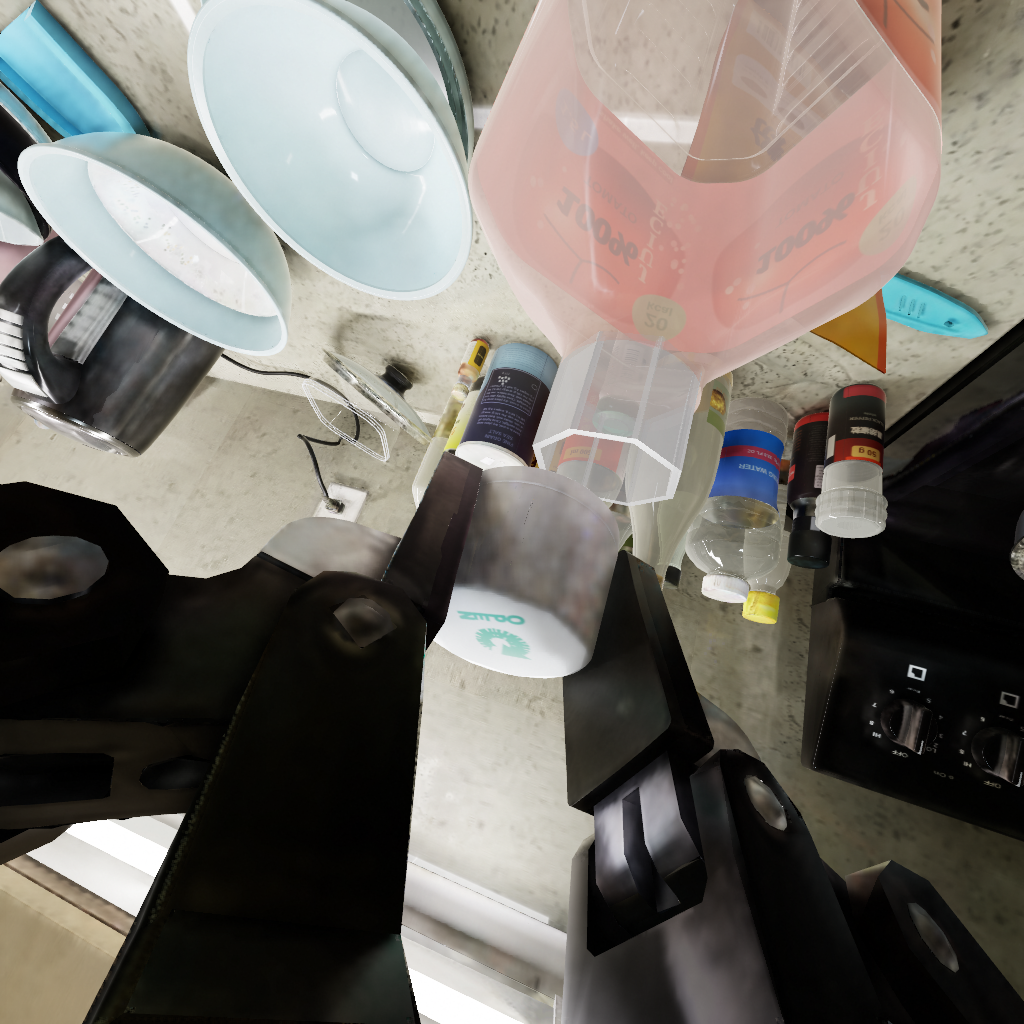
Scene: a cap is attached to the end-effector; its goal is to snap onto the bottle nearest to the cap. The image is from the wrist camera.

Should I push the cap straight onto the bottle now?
No. Tilt the cap's rear end 2 deg left and 21 deg away from the camera, pivoting on its leading end. Move the cap 10 mm right and 8 mm towards the camera. Then push it straight on.

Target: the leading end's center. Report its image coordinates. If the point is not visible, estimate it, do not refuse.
[532, 528]

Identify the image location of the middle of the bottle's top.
[603, 472]

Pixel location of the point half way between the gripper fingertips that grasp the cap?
[526, 544]

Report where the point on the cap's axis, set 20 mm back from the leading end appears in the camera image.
[505, 620]

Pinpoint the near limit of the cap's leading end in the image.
[544, 467]

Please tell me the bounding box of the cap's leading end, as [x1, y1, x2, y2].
[451, 464, 619, 578]

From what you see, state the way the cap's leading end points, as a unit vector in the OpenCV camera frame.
[0.25, -0.73, 0.64]

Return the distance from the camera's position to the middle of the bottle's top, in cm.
8.2 cm

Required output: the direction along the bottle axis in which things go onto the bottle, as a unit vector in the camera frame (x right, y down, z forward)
[0.30, -0.90, 0.32]

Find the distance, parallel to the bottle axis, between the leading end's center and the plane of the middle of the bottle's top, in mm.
11 mm

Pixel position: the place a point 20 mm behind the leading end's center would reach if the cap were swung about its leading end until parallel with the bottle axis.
[500, 630]
